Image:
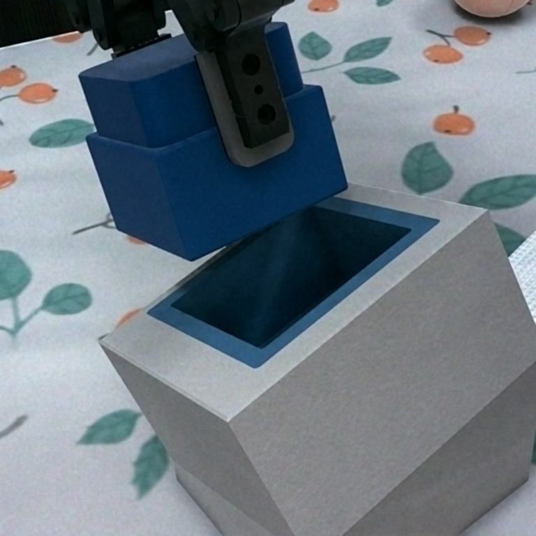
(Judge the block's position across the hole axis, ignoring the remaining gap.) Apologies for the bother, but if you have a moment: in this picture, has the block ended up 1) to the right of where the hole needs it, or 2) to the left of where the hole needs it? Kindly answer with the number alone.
2
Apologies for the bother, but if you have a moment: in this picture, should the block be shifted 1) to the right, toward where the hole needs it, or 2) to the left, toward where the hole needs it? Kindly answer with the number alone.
1
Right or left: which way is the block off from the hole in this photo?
It's off to the left.
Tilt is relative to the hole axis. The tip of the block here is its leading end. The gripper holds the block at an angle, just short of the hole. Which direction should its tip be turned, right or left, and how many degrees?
Right, 11 degrees
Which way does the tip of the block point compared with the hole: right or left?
Left
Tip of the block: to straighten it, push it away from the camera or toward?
Away
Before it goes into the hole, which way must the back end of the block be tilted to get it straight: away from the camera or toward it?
The back end must be tilted 4° toward the camera.
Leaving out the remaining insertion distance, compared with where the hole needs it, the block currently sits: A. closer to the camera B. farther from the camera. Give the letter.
B
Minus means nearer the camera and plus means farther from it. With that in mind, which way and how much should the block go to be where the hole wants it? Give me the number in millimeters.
-29.4 mm
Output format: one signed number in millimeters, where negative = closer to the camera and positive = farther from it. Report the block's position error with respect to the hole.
29.4
